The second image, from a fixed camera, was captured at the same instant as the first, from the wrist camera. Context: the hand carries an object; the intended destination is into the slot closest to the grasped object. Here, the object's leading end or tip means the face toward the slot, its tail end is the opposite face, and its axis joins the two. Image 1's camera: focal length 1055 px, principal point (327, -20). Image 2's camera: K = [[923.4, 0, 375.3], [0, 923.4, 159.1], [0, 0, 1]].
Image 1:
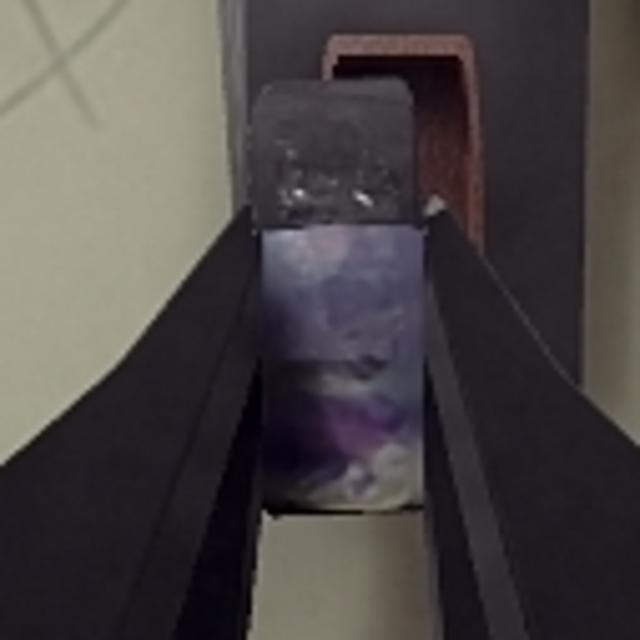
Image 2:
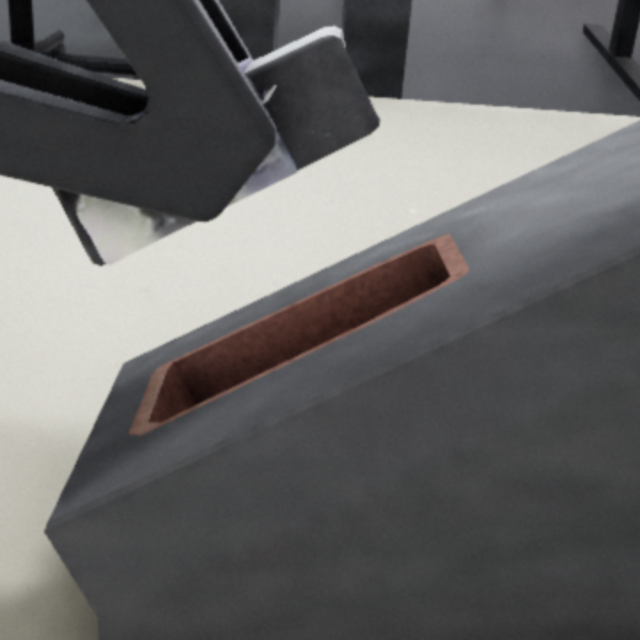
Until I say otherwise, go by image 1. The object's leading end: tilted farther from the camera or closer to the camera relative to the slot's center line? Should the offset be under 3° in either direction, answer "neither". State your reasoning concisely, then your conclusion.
If it were straight, the object would be seen about 19° from end-on
It's seen about 19° from end-on
Its tail end leans 19 - 19 = 0°
=> neither
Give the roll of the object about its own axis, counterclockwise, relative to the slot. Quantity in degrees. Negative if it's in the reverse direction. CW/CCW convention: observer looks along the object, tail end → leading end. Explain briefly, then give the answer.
Across its leading end, its midline runs from (263, 263) to (431, 261)
Matched to the slot, that would run from (263, 261) to (431, 263)
So it's rolled about 1° counterclockwise
=> 1
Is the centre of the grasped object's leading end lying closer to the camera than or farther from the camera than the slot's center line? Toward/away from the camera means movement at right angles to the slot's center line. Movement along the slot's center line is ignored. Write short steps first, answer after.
Image 1: leading end at (347, 262), slot at (404, 218)
Image 2: leading end at (243, 187), slot at (300, 327)
Let g be the gap along the axis, d the offset away from image 1's camera, and s the offset to the right in image 1
s ≈ -6.7 mm
In image 1 it looks 4.0 mm out along the axis: 0.29 g + 0.95 d + 0.08 s = 4.0
In image 2 it looks 20.0 mm out along the axis: 0.94 g + 0.05 d - 0.33 s = 20.0
Solving: g = 19.0 mm, d = -1.0 mm
=> Closer
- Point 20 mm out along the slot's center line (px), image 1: (410, 273)
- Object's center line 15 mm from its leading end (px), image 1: (344, 316)
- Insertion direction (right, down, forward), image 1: [0.04, -0.07, 1.00]
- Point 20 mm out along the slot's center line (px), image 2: (230, 194)
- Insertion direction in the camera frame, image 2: [0.42, 0.88, 0.21]
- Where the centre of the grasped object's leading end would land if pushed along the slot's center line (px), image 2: (305, 307)
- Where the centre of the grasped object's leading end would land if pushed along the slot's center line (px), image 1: (350, 211)
